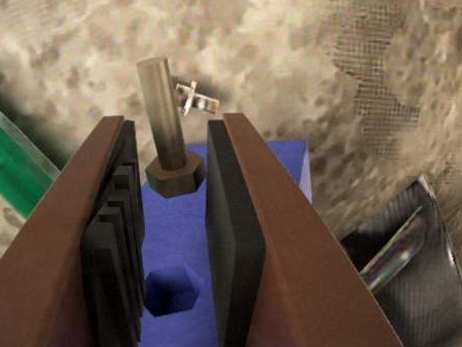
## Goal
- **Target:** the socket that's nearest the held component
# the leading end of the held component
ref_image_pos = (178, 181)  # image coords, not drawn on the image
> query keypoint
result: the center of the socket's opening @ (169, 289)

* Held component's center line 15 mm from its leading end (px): (163, 116)
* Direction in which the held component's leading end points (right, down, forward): [0.19, 0.87, 0.46]
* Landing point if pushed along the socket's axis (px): (208, 268)
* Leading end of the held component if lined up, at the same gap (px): (129, 205)
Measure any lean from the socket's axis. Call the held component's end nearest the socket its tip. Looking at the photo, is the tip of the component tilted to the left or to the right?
To the left.
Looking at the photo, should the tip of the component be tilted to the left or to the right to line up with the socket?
To the right.
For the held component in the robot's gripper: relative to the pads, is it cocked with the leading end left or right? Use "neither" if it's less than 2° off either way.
Right
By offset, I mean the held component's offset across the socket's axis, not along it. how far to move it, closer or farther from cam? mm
closer, 1.9 mm
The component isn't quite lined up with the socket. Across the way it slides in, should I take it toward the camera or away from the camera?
toward
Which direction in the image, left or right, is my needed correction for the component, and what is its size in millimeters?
Left, 11.2 mm
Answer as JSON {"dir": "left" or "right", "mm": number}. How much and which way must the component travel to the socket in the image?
{"dir": "left", "mm": 11.2}
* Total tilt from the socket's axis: 5°
